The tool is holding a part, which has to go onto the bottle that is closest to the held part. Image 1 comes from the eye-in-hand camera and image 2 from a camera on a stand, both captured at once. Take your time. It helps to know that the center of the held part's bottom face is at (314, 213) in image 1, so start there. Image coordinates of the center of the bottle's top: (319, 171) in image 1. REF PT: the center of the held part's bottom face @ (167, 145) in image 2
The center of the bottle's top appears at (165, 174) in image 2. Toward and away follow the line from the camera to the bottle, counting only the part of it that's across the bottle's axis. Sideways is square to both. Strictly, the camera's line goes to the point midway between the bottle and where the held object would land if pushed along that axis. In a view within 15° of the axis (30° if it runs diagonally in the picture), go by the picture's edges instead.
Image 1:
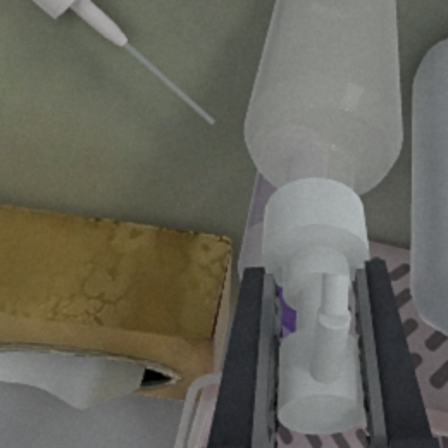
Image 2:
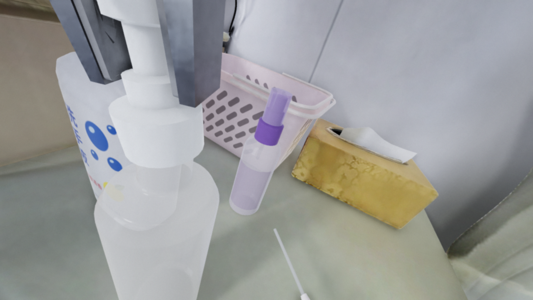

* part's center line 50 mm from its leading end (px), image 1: (323, 408)
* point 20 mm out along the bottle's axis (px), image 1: (313, 231)
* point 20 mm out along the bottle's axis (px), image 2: (166, 131)
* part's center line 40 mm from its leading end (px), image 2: (134, 4)
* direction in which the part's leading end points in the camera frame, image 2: [-0.14, 0.78, 0.61]
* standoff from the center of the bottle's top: 14.1 mm
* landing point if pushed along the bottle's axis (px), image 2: (167, 174)
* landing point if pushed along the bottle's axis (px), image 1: (318, 172)
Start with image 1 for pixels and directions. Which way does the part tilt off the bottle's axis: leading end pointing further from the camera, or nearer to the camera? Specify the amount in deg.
further, 9 degrees
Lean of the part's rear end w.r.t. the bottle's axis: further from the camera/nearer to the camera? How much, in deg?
nearer, 9 degrees
